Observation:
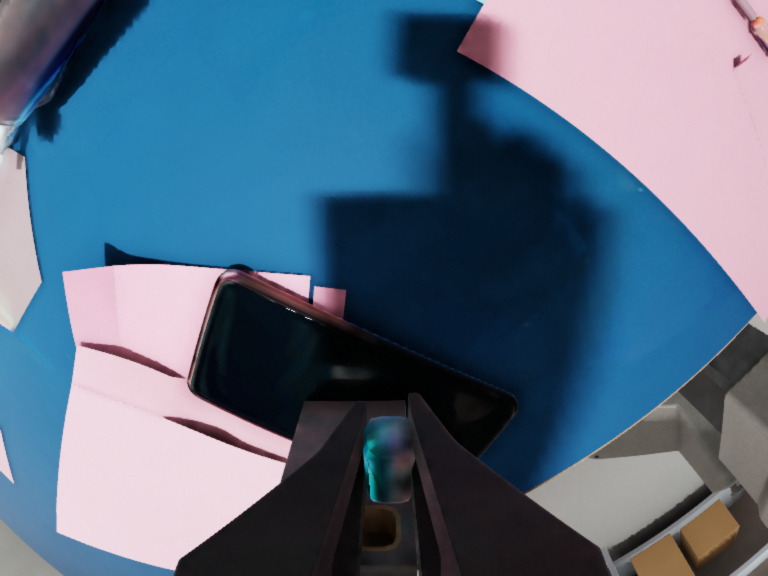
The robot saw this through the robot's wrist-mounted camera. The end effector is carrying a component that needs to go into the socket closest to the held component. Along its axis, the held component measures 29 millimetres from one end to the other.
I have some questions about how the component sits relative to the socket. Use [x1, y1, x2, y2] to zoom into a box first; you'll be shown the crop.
[300, 340, 500, 540]
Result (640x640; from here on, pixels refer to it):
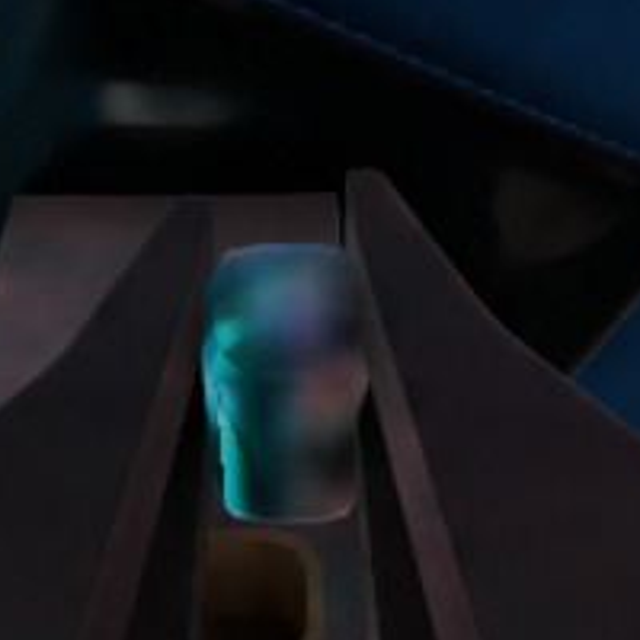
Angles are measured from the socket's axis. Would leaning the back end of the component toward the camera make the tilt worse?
Yes
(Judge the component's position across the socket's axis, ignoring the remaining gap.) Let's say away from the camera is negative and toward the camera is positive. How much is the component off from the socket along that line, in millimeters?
-4.8 mm
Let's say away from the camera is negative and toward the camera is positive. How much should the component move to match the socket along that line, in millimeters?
+4.8 mm
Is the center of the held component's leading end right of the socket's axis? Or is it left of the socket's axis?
right
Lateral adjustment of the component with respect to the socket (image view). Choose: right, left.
Left
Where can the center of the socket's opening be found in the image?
(234, 599)
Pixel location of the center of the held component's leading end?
(289, 476)
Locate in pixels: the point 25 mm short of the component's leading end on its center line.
(287, 314)
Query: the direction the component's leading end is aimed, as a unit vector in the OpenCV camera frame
[0.02, 0.92, 0.40]
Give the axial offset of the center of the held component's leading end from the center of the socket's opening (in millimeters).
15.4 mm
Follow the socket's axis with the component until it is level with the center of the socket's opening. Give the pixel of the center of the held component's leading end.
(291, 561)
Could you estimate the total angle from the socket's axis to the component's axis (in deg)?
4°
